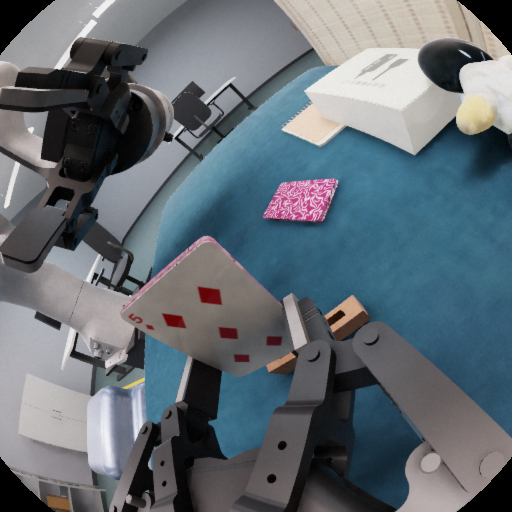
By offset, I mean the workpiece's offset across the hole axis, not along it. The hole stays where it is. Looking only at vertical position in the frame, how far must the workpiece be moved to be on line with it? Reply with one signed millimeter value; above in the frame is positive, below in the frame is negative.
+20.2 mm
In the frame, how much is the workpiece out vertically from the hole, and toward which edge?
20.2 mm, toward the bottom edge
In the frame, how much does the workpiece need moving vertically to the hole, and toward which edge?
20.2 mm, toward the top edge
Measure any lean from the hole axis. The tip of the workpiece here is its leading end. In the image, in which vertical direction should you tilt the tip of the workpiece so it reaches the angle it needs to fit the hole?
Up
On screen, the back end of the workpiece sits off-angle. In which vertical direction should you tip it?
Down
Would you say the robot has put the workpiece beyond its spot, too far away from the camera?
Yes
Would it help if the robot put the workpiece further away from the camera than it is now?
No
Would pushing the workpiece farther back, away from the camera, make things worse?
Yes
